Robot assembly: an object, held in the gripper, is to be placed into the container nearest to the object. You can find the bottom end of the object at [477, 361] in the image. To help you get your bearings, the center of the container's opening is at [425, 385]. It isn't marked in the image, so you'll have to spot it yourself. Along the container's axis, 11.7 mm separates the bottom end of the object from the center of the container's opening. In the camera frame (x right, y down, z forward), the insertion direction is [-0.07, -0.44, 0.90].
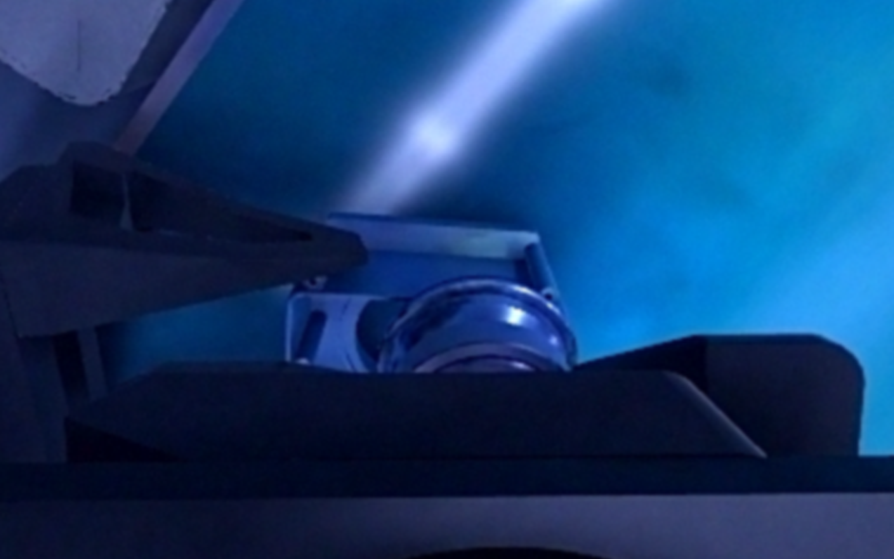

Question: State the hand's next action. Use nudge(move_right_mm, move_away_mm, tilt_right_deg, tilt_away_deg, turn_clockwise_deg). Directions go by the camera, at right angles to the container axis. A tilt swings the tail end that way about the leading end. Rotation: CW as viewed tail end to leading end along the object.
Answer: nudge(-14.8, 16.3, 0, 0, 0)

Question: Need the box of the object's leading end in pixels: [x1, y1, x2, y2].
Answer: [378, 275, 574, 436]

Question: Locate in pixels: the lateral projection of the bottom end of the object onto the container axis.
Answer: [424, 412]

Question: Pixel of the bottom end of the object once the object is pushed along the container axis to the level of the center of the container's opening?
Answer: [474, 337]

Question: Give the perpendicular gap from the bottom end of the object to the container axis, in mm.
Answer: 22.0 mm
